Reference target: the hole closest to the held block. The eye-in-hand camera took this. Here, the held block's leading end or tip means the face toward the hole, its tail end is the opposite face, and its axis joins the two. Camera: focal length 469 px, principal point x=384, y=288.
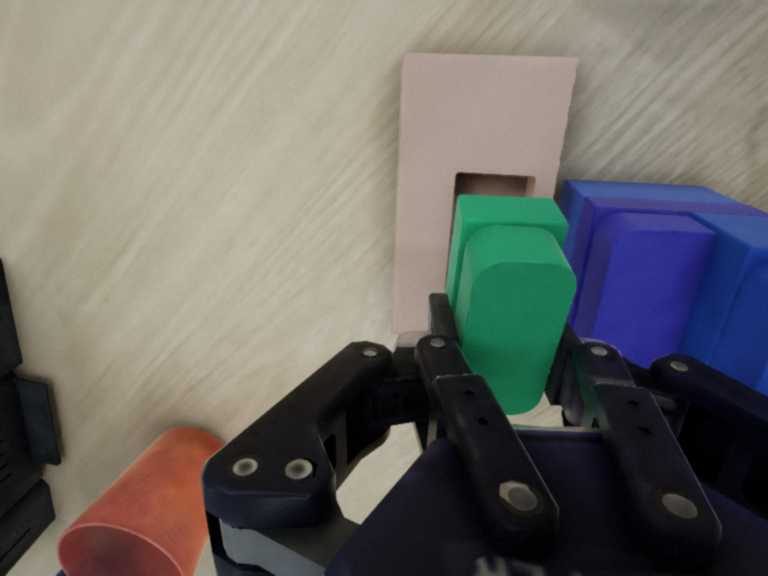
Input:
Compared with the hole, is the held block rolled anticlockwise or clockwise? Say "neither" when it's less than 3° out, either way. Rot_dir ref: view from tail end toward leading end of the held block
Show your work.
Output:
Across its leading end, its midline runs from x=447, y=274 to x=534, y=278
Matched to the hole, that would run from x=447, y=274 to x=534, y=277
So it's rolled about 1° clockwise
Answer: neither
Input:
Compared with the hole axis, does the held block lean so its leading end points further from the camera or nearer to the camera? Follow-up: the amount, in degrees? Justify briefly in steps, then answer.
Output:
If it were straight, the held block would be seen about 23° from end-on
It's seen about 34° from end-on
Its tail end leans 34 - 23 = 11° further from the camera, so its leading end points nearer to the camera
Answer: nearer, 11°
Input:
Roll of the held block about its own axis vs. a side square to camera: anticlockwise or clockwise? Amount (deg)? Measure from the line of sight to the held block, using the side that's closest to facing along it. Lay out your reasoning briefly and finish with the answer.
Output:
Across its leading end, its midline runs from x=447, y=274 to x=534, y=278
Square to the camera, that would run from x=448, y=286 to x=534, y=265
So it's rolled about 21° clockwise
Answer: clockwise, 21°
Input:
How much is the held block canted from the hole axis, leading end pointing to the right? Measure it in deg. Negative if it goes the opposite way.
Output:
-2
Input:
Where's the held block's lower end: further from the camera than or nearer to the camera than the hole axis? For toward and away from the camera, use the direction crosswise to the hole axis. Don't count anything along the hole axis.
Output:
nearer
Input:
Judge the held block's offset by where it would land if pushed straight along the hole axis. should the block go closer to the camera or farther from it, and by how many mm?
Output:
farther from the camera, 3.2 mm
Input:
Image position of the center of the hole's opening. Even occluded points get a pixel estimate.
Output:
x=486, y=247
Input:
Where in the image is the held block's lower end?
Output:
x=490, y=276
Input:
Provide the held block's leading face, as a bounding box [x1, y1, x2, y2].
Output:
[438, 193, 554, 343]
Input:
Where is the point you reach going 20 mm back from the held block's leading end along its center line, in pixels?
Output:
x=499, y=309
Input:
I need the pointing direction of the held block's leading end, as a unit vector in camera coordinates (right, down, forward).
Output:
[0.05, -0.57, 0.82]
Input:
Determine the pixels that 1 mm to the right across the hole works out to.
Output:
2.3
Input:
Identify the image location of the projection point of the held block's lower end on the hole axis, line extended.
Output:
x=493, y=283
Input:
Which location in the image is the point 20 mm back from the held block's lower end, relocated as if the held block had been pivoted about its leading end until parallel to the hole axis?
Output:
x=495, y=300
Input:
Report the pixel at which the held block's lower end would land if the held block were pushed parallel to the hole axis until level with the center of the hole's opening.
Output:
x=483, y=240
